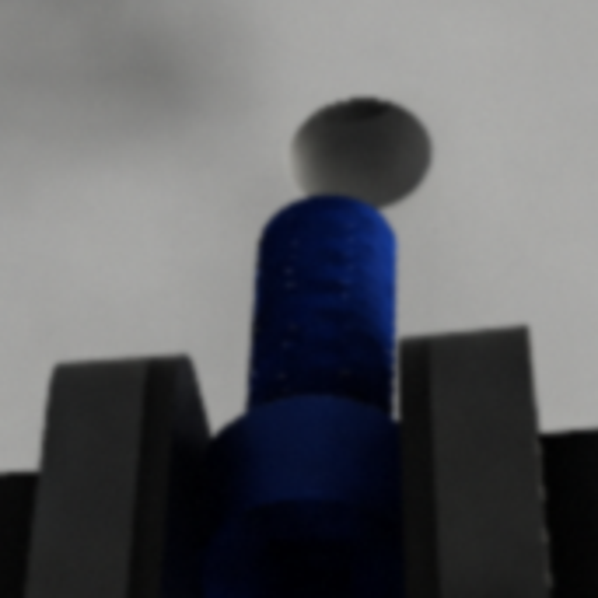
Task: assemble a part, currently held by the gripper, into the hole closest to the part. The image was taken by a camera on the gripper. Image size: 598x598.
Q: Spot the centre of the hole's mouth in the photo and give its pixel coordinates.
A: (359, 157)

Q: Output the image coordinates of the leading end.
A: (327, 246)

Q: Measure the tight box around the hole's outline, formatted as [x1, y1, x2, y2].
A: [288, 100, 429, 211]

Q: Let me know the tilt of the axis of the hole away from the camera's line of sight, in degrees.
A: 39

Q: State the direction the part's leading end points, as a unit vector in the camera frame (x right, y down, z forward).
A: [0.06, -0.67, 0.74]

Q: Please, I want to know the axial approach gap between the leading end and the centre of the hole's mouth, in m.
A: 0.011

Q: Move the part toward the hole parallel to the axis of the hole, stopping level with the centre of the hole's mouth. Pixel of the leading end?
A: (315, 135)

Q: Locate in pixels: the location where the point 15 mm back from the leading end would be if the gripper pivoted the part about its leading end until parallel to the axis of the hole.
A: (345, 421)

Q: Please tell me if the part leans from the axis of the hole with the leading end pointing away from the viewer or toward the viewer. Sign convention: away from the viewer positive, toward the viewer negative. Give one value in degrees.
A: 2

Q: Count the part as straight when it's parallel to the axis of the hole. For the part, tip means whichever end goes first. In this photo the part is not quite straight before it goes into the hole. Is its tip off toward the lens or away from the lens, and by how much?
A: Away from the lens, 2°

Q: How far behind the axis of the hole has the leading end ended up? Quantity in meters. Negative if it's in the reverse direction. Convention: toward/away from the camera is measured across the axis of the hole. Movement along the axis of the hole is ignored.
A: -0.002

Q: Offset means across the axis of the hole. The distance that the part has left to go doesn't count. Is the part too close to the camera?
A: Yes.

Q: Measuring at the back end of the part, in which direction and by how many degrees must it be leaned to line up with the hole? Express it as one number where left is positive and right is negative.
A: -5°

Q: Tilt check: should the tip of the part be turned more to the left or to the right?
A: left
